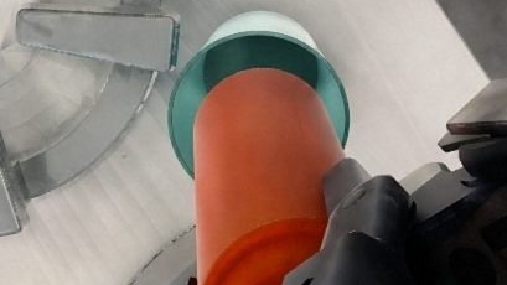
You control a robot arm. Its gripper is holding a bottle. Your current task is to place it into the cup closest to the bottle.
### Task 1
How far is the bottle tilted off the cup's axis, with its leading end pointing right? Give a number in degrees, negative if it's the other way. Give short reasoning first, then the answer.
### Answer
Leading end at [261, 130]
50 mm back along its center line: [281, 222]
If it were straight, that would be at [259, 194]
The difference has a component of 22.1 px right
At about 5.02 px/mm, that's 22.1 / 5.02 = 4.4 mm
Its back end leans asin(4.4 / 50) = 5° that way, so its leading end points left
So: -5
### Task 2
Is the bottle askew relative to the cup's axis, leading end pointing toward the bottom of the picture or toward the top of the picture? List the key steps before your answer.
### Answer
Leading end at [261, 130]
50 mm back along its center line: [281, 222]
If it were straight, that would be at [259, 194]
The difference has a component of 28.8 px toward the bottom of the picture
At about 4.76 px/mm, that's 28.8 / 4.76 = 6.1 mm
Its back end leans asin(6.1 / 50) = 7° that way, so its leading end points toward the top of the picture
So: Up
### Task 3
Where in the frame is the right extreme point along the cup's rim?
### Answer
[345, 121]
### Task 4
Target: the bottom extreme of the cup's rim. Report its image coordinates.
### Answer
[258, 203]
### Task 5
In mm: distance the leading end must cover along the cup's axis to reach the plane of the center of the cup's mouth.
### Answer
Unclear when looking along the axis: roughly 5 to 31 mm. A side view would help.
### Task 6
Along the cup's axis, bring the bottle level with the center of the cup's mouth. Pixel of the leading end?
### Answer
[261, 120]
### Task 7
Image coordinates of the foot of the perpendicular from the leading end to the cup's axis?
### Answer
[258, 131]
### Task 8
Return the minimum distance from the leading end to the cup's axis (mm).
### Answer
0.9
